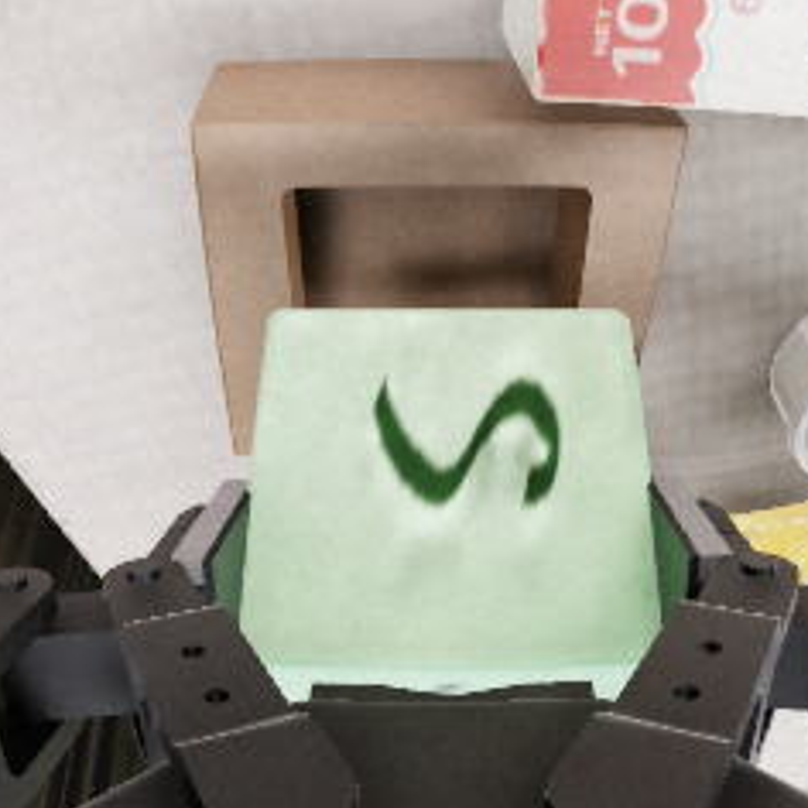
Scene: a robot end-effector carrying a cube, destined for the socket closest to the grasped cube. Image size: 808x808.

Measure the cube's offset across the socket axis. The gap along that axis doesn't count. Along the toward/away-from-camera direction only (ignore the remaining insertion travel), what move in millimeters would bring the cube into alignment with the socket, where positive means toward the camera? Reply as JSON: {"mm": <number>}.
{"mm": 3}
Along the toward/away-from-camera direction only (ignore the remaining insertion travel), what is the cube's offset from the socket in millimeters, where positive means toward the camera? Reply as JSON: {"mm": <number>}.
{"mm": -3}
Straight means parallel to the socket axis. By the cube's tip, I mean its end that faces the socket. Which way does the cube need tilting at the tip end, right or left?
Left
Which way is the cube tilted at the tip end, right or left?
Right
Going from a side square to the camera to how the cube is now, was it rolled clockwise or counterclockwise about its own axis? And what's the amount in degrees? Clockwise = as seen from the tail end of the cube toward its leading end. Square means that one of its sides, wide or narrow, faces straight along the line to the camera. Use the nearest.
1° clockwise
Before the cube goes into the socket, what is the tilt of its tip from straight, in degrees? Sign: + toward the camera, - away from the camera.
+19°
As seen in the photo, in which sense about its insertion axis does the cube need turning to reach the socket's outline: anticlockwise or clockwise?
clockwise
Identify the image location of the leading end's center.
[450, 391]
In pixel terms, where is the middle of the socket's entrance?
[437, 311]
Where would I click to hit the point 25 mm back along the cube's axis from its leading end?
[451, 493]
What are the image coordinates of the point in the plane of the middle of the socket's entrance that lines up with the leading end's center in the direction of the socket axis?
[440, 321]
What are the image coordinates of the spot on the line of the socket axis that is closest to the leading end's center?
[447, 381]
